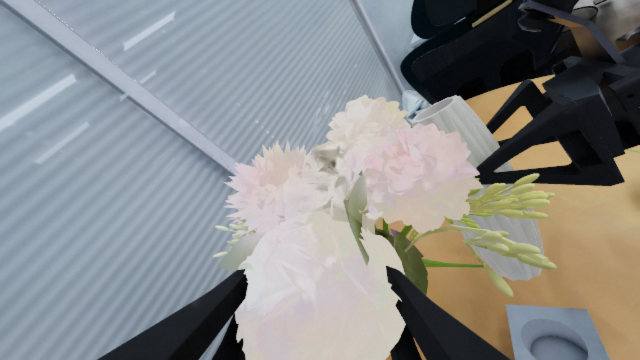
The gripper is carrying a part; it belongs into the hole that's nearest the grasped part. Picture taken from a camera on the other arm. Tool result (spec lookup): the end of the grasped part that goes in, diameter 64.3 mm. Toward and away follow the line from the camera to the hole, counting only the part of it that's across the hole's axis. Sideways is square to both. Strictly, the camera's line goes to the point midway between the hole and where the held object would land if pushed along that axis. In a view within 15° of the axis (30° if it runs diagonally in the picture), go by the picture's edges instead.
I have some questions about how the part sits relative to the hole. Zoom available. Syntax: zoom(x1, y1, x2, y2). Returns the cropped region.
zoom(310, 30, 640, 360)
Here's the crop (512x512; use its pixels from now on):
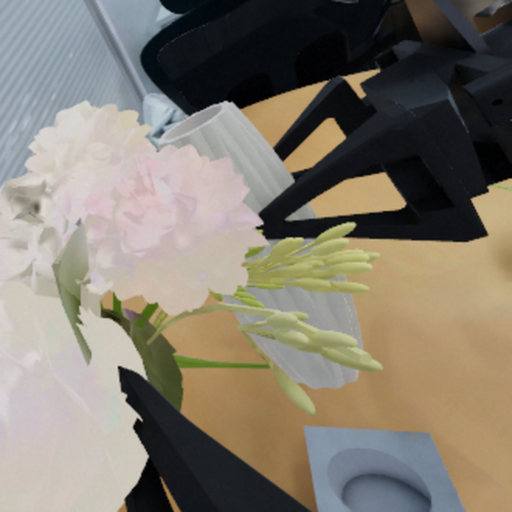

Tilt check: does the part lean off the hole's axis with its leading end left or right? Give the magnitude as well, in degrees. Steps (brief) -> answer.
Leading end at (319, 362)
50 mm back along its center line: (294, 314)
If it were straight, that would be at (293, 314)
The difference has a component of 0.0 px right
At about 1.62 px/mm, that's 0.0 / 1.62 = 0.0 mm
Its back end leans asin(0.0 / 50) = 0° that way
So: 0 deg

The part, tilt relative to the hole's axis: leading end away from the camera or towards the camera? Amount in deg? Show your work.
If it were straight, the part would be seen about 43° from end-on
It's seen about 42° from end-on
Its back end leans 43 - 42 = 1° towards the camera, so its leading end points away from the camera
So: away, 1 deg

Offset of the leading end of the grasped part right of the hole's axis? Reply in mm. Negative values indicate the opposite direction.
6.6
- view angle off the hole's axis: 31 deg
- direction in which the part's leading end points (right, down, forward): [0.57, 0.79, 0.21]
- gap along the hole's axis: 154.1 mm
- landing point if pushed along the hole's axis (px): (386, 487)
